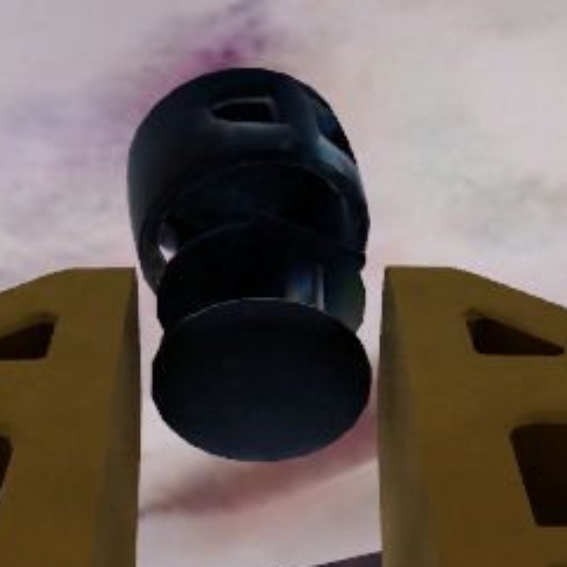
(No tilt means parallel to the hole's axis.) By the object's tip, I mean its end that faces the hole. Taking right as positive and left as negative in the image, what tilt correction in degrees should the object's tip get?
-10°
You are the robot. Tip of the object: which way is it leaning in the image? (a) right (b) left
a
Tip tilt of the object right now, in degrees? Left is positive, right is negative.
-10°
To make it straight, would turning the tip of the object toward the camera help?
No
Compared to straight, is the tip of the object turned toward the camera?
Yes
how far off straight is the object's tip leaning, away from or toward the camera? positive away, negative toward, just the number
-4°
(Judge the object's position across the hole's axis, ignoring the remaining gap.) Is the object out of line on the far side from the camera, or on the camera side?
On the camera side, 2.7 mm.
